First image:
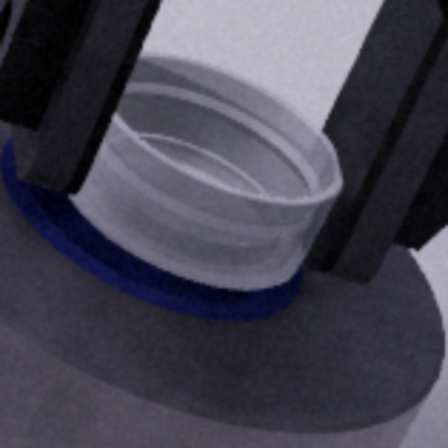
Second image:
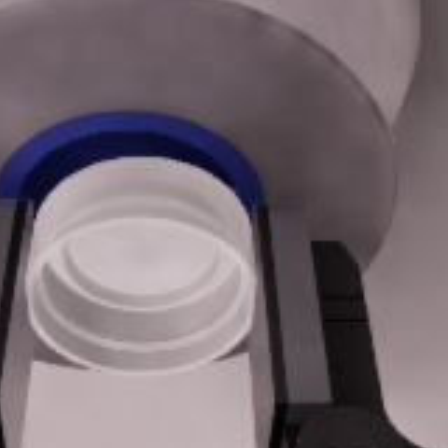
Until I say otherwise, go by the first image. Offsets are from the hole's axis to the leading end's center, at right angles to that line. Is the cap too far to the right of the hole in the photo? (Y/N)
Y

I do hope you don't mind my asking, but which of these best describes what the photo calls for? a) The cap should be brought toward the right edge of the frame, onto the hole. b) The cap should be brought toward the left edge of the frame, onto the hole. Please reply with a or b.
b

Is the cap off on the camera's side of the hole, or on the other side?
the camera's side

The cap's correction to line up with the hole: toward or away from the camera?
Away

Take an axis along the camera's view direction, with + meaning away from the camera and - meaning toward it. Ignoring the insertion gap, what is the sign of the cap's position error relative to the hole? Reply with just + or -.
-

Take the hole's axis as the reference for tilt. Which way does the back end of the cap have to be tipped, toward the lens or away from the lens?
Toward the lens

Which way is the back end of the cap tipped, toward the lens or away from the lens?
Away from the lens

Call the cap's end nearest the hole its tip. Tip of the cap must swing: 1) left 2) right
1

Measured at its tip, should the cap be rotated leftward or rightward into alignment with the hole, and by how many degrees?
Leftward, 2°

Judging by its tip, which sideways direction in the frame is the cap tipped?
Right
